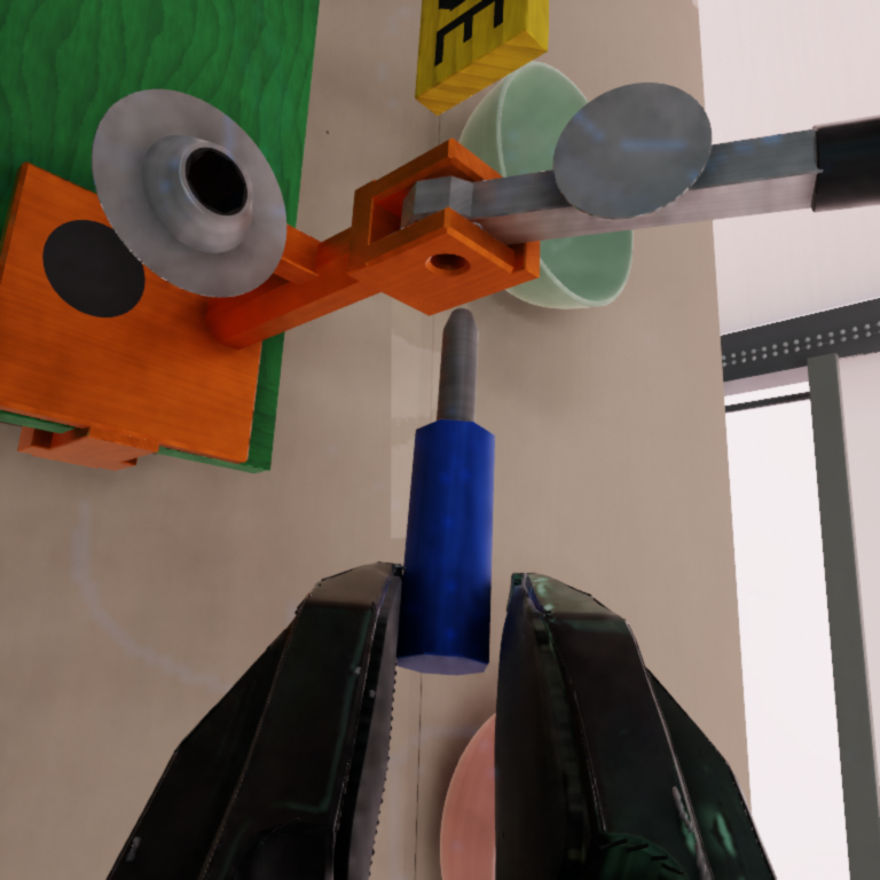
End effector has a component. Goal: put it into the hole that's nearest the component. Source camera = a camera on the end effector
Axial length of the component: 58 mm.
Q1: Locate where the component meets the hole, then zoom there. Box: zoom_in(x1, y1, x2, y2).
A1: zoom_in(280, 140, 640, 500)
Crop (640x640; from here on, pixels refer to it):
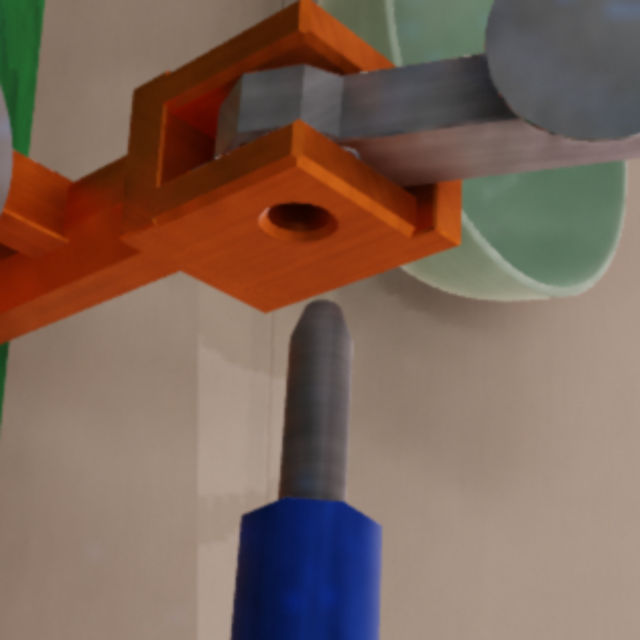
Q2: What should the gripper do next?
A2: Swing the component's tail end 15° away from the camera, pivoting on its leading end. Shift the component 2.9 mm left and 5.4 mm away from the camera. Then guide it straight in.
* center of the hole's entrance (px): [298, 222]
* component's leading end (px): [323, 310]
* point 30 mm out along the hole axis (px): [281, 505]
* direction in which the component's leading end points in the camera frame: [0.06, -0.87, 0.48]
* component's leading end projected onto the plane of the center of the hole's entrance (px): [329, 197]
